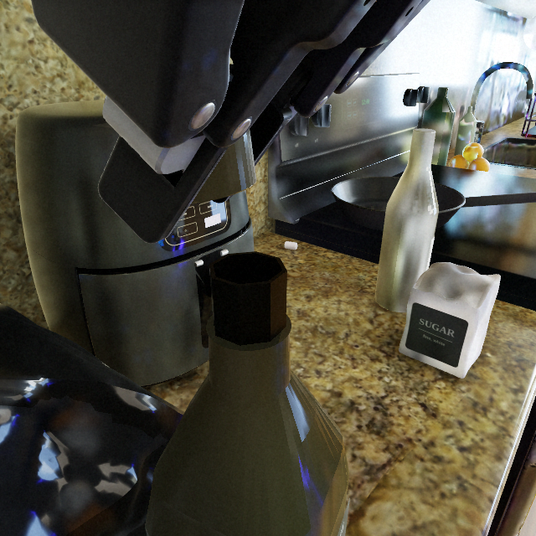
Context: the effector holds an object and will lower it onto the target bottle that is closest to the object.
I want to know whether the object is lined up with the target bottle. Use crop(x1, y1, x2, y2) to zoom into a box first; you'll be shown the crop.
crop(40, 110, 320, 390)
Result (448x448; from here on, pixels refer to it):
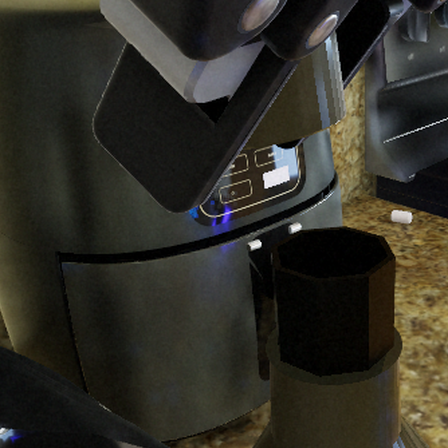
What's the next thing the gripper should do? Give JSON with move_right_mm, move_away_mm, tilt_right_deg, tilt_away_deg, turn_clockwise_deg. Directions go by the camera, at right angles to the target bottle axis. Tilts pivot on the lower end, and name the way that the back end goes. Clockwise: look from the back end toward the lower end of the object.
{"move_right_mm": 12.9, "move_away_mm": 7.0, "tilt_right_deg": 7, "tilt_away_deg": -2, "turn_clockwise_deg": 0}
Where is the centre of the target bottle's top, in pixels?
[331, 251]
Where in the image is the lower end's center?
[257, 126]
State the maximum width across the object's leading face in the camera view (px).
182 px
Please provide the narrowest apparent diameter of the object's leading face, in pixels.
41 px
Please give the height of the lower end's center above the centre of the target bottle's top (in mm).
29.2 mm
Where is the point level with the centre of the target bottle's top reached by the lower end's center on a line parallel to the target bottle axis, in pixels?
[268, 270]
